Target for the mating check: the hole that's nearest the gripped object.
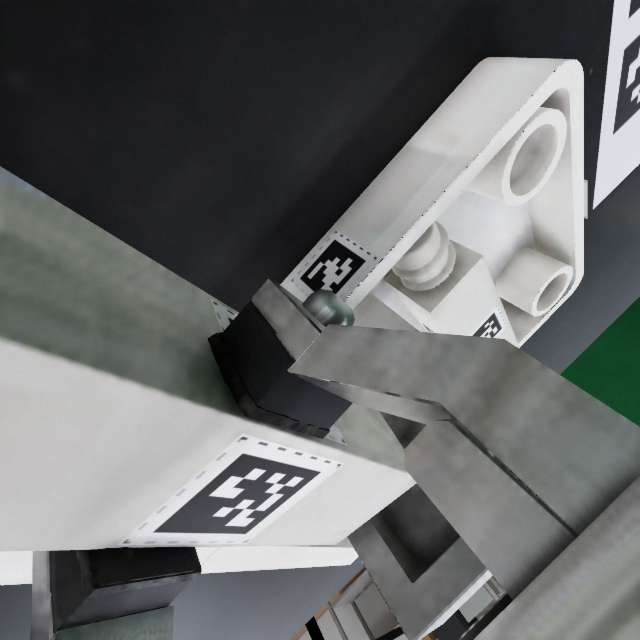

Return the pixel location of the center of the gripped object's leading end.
(351, 461)

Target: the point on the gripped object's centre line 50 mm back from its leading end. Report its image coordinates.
(218, 421)

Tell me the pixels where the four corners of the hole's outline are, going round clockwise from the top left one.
(412, 401), (504, 492), (412, 584), (341, 476)

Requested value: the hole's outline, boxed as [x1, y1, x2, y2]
[341, 401, 504, 584]

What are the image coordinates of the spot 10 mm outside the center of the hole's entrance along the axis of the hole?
(399, 480)

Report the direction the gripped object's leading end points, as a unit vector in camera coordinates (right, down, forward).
[0.57, 0.43, 0.70]

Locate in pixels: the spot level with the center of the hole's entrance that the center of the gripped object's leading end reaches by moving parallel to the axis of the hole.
(373, 467)

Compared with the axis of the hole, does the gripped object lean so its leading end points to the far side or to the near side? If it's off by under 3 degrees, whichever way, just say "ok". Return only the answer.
ok

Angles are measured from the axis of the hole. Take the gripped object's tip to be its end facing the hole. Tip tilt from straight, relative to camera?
2° toward the camera.

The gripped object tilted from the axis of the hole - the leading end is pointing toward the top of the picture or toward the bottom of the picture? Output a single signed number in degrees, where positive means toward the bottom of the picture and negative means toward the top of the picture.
1

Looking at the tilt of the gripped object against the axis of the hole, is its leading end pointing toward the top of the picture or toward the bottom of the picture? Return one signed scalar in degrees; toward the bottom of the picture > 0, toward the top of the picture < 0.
1

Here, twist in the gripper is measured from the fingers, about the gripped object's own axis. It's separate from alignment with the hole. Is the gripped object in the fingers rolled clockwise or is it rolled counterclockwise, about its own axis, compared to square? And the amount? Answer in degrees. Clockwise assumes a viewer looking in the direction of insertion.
Clockwise, 8 degrees

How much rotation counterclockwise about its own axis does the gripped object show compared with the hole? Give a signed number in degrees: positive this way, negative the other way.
-8

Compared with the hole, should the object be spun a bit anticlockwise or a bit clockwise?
anticlockwise

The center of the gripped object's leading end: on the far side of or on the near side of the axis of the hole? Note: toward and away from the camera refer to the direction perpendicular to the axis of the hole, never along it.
Far side
